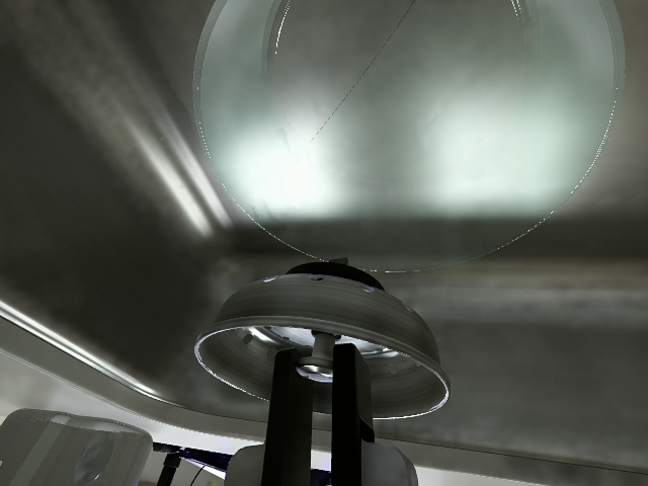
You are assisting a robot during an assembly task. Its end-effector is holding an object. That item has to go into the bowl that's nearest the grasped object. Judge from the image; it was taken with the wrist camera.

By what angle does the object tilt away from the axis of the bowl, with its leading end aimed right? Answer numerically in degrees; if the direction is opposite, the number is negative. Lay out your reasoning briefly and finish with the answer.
Leading end at (338, 260)
30 mm back along its center line: (327, 327)
If it were straight, that would be at (327, 327)
The difference has a component of 0.1 px left
At about 2.82 px/mm, that's 0.1 / 2.82 = 0.0 mm
Its back end leans asin(0.0 / 30) = 0° that way
So: 0
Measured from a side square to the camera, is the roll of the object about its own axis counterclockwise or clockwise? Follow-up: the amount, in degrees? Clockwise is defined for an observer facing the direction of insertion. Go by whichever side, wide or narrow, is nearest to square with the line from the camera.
31° counterclockwise
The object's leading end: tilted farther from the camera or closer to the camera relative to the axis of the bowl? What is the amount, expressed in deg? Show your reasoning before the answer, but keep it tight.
If it were straight, the object would be seen about 53° from end-on
It's seen about 54° from end-on
Its back end leans 54 - 53 = 1° farther from the camera, so its leading end points closer to the camera
So: 1° closer
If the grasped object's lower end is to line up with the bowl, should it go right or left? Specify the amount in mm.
12.1 mm right
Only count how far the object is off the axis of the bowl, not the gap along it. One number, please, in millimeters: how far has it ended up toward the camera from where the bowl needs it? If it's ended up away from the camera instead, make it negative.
-30.1 mm
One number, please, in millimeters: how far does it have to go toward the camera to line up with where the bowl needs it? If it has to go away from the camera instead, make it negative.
+30.1 mm
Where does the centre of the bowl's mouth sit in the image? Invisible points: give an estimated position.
(382, 160)
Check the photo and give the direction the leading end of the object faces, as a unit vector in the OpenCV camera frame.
[0.16, -0.77, 0.62]
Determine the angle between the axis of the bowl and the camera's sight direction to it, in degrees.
36
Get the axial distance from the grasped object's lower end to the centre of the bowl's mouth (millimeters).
28.9
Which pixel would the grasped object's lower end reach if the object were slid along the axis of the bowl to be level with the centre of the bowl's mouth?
(346, 211)
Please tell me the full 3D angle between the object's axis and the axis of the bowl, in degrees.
1
